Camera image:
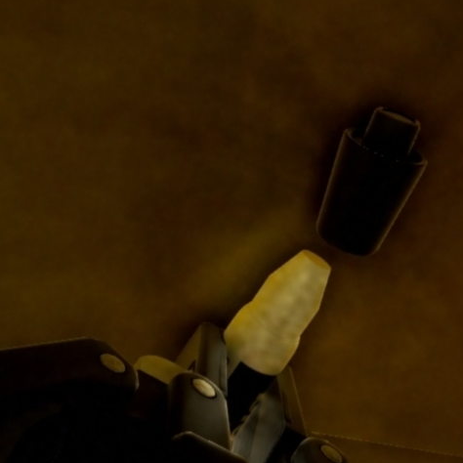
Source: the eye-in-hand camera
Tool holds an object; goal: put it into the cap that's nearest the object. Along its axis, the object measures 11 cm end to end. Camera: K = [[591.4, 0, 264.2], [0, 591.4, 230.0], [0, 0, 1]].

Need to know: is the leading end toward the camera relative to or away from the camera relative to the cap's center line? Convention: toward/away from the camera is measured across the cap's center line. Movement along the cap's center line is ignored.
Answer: toward
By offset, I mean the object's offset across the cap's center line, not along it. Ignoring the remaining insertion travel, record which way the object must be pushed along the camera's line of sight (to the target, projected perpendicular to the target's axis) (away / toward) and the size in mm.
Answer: Away, 1.7 mm
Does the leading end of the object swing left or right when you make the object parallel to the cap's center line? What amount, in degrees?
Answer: 12 degrees left
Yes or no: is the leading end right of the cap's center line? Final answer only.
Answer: no
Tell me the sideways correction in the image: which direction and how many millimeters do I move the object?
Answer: Right, 4.4 mm
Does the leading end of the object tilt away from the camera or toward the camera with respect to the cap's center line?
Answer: away
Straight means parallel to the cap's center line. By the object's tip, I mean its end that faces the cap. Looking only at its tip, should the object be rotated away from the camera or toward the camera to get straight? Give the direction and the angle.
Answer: Toward the camera, 13°
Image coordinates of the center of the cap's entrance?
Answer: x=346, y=236
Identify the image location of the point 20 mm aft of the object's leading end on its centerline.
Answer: x=271, y=324
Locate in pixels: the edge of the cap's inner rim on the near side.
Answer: x=342, y=249
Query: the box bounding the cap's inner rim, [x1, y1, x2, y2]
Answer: [317, 220, 376, 254]
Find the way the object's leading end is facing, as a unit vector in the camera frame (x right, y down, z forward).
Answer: [0.53, -0.81, -0.25]
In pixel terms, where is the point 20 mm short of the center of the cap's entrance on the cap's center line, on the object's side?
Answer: x=317, y=304
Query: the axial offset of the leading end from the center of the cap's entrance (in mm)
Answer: 7.8
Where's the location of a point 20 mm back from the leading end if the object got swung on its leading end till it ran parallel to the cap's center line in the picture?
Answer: x=290, y=325
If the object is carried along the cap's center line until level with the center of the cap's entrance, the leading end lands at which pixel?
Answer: x=328, y=232
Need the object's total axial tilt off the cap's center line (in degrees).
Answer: 18
